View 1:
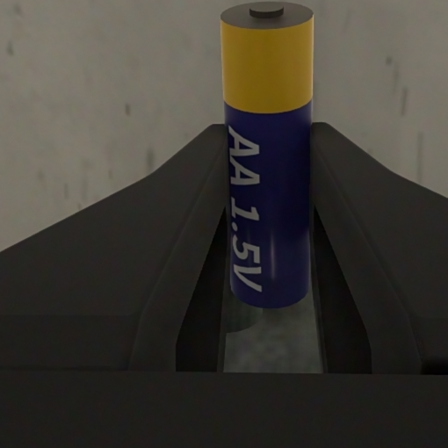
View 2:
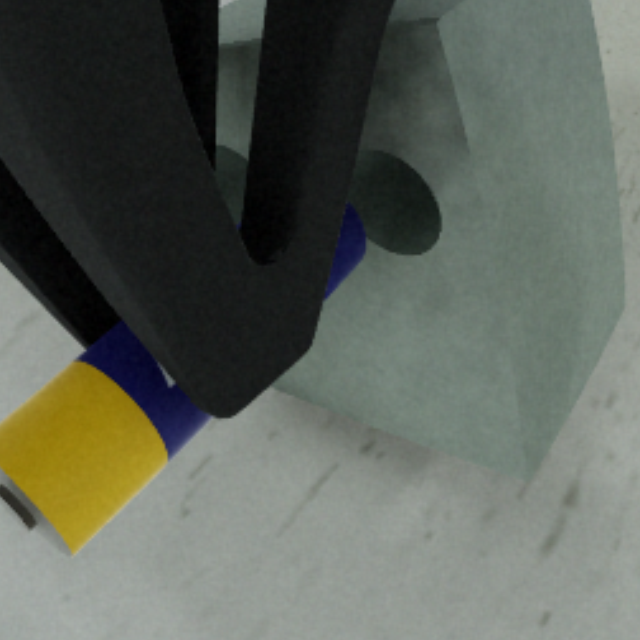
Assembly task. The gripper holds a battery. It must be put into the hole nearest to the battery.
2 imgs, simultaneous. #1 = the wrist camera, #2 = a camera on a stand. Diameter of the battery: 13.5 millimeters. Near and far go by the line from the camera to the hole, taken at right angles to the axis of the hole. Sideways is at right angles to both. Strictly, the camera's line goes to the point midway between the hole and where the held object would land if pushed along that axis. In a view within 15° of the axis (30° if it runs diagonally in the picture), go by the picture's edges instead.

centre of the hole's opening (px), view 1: (219, 307)
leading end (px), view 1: (269, 285)
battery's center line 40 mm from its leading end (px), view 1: (267, 68)
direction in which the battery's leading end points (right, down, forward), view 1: [0.06, 0.89, 0.45]
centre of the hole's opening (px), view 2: (387, 204)
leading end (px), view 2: (320, 224)
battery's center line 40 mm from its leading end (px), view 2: (84, 444)
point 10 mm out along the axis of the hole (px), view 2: (337, 252)
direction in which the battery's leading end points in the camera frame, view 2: [0.62, -0.53, 0.57]
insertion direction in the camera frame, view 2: [0.67, -0.56, 0.49]
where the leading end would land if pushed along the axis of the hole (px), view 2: (336, 210)
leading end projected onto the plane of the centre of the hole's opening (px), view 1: (268, 302)
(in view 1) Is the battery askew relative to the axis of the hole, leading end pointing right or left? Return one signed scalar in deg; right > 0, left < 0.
5
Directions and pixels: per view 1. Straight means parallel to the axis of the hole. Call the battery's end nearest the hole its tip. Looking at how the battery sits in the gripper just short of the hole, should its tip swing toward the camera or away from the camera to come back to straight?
Its tip should swing 3° toward the camera.
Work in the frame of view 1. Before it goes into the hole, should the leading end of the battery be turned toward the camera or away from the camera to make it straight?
toward
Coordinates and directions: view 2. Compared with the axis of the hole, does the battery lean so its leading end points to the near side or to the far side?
far side
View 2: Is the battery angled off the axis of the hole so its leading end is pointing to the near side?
no
